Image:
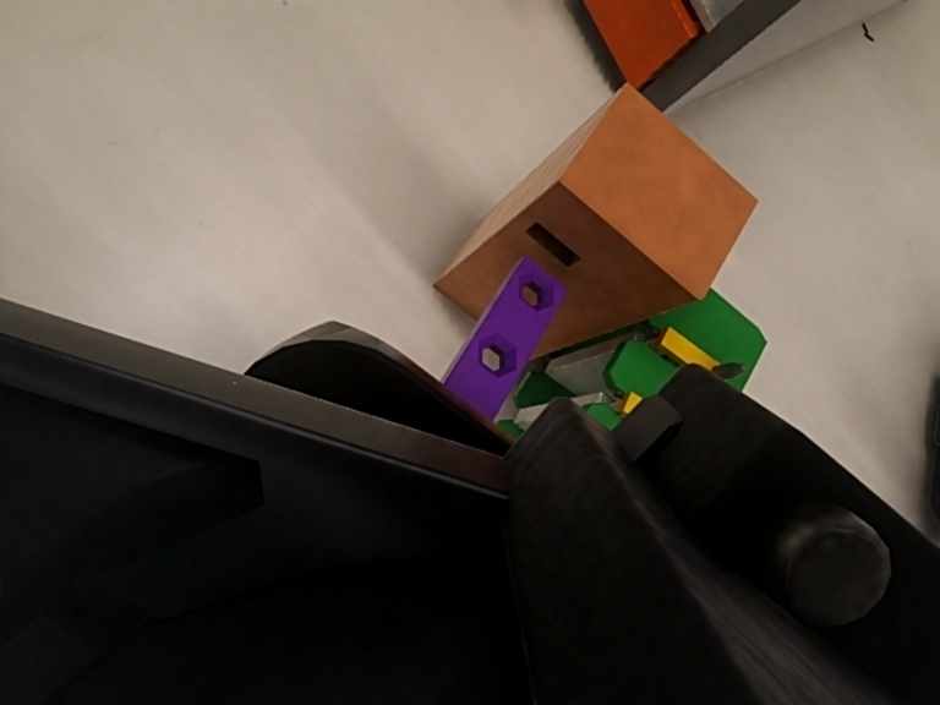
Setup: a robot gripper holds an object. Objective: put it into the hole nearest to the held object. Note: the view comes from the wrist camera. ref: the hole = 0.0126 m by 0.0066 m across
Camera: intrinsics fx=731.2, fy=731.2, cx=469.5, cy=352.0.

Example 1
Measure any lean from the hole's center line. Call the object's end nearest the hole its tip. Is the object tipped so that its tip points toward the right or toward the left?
Its tip points toward the left.
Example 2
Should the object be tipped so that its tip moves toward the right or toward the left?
Its tip should move toward the right.
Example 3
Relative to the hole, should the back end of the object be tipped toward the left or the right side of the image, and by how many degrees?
Toward the left side, 2 degrees
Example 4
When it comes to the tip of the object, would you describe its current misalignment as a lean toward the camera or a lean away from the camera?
Away
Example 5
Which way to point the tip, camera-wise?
Toward the camera.
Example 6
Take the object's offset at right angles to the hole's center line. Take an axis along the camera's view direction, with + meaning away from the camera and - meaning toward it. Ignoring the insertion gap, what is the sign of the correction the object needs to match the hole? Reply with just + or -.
-
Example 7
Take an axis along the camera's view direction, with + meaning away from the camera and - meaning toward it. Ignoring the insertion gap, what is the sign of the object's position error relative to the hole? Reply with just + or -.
+
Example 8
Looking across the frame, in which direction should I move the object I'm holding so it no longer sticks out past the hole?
To the left.
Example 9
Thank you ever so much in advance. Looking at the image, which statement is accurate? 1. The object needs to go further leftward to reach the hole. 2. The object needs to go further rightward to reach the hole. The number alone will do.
1
